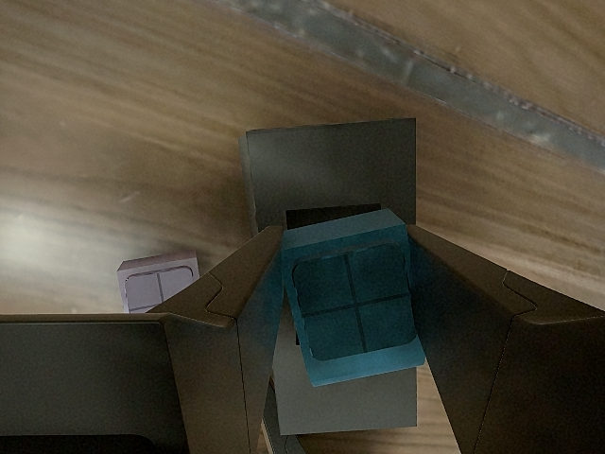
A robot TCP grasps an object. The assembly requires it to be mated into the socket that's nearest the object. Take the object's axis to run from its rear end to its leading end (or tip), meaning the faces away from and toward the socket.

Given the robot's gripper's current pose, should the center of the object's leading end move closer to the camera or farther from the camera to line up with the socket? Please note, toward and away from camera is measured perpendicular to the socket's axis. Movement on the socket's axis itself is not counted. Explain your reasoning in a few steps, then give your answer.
Leading end at [349, 295], socket at [339, 277]
Gap along the axis ≈ 21.5 mm
Pushed straight in, it lands at [343, 268]
Its miss has a component of 7.7 px closer to the camera
Scale that way ≈ 2.64 px/mm
Offset = 7.7 / 2.64 = 2.9 mm
Answer: Farther

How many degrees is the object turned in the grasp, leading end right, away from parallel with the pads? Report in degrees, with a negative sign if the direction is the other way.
0

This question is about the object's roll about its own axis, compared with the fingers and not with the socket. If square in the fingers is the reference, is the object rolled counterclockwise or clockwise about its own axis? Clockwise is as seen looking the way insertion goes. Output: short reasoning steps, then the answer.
Across its leading end, its midline runs from [298, 306] to [401, 284]
Square in the fingers, that would run from [297, 295] to [402, 294]
So it's rolled about 12° counterclockwise
Answer: Counterclockwise

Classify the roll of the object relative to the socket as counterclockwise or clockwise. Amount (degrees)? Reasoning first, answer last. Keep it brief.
Across its leading end, its midline runs from [298, 306] to [401, 284]
Matched to the socket, that would run from [297, 299] to [402, 291]
So it's rolled about 8° counterclockwise
Answer: 8° counterclockwise

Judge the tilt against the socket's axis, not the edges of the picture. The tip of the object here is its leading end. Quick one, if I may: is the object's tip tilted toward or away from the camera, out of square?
Away

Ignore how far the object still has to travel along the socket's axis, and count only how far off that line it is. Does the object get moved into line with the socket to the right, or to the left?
left

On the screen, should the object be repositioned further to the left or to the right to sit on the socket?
It should be repositioned further to the left.
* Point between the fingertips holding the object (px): [332, 243]
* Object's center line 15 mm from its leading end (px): [356, 318]
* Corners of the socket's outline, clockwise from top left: [282, 210], [388, 202], [391, 338], [295, 345]
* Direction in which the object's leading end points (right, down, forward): [-0.01, -0.24, 0.97]
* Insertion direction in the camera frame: [0.00, -0.27, 0.96]
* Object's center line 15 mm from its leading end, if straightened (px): [356, 320]
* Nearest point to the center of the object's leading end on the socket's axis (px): [345, 305]
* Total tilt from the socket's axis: 2°
